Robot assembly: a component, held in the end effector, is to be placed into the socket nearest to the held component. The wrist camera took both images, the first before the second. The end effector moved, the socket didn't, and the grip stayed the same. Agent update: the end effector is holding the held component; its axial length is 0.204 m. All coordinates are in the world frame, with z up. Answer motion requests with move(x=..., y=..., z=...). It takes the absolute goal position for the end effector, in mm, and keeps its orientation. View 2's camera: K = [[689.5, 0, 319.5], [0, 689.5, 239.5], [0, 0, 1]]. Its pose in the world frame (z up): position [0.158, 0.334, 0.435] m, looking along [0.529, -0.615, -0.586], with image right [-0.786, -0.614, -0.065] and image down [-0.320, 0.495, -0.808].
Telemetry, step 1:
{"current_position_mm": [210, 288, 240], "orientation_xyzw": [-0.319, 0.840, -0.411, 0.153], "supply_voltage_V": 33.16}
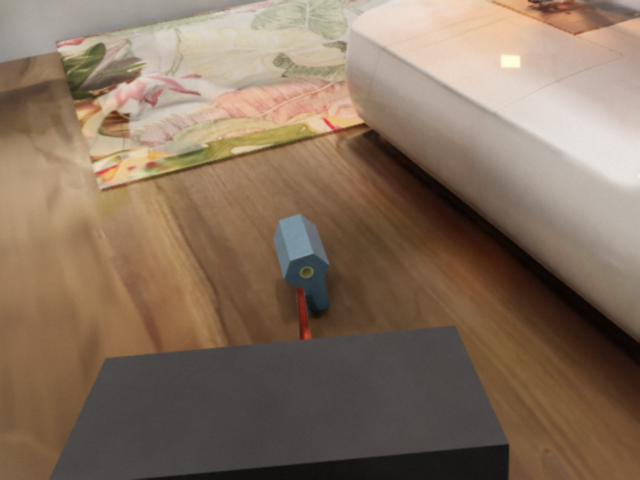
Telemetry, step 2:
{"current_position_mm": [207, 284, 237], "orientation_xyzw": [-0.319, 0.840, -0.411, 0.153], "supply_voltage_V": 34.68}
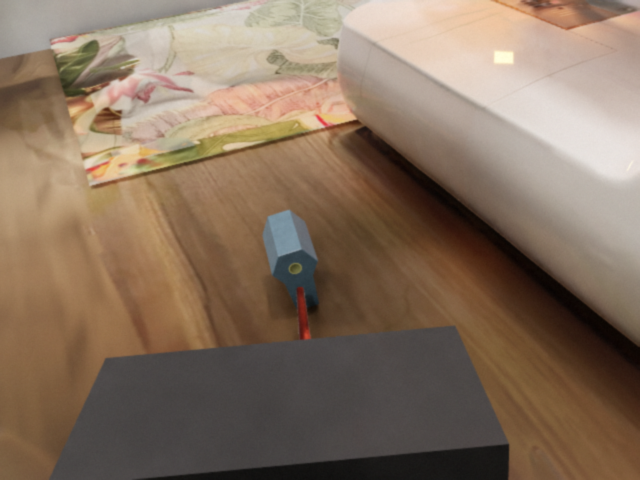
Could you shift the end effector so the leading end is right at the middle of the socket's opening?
move(x=215, y=278, z=241)

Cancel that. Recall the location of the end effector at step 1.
[210, 288, 240]

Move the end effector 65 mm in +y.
move(x=207, y=349, z=237)
